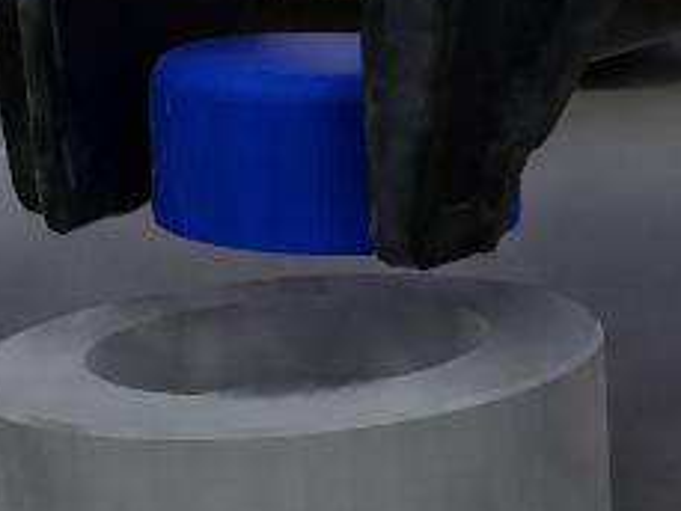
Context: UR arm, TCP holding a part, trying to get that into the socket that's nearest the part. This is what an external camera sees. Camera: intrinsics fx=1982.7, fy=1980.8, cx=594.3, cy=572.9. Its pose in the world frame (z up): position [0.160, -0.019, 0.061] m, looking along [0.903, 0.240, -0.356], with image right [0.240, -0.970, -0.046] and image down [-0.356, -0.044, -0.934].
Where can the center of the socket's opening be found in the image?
(289, 340)

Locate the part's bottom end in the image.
(339, 214)

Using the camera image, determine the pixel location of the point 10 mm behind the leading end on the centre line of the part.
(336, 95)

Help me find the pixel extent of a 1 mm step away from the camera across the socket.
2.7

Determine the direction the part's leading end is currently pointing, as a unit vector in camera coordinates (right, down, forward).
[-0.03, 0.93, 0.37]

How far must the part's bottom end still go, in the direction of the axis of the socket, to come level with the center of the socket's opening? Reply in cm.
1.04 cm

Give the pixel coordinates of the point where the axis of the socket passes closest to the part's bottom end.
(277, 221)

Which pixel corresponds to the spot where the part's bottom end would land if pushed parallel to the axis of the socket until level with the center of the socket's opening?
(349, 332)

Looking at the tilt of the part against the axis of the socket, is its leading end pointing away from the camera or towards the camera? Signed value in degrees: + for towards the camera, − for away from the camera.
-2

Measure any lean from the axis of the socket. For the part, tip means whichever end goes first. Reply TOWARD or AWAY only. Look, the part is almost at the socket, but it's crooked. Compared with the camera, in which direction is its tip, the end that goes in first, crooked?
AWAY

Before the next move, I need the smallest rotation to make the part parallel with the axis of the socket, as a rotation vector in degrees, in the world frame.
[-4, 0, 0]

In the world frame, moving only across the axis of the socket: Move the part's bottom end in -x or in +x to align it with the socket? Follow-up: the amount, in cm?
-x, 0.30 cm

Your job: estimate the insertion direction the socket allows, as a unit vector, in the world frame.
[0.00, 0.00, -1.00]

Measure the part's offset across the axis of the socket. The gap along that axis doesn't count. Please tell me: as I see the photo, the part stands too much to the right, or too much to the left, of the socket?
Too much to the right

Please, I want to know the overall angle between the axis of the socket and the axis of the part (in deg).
4°
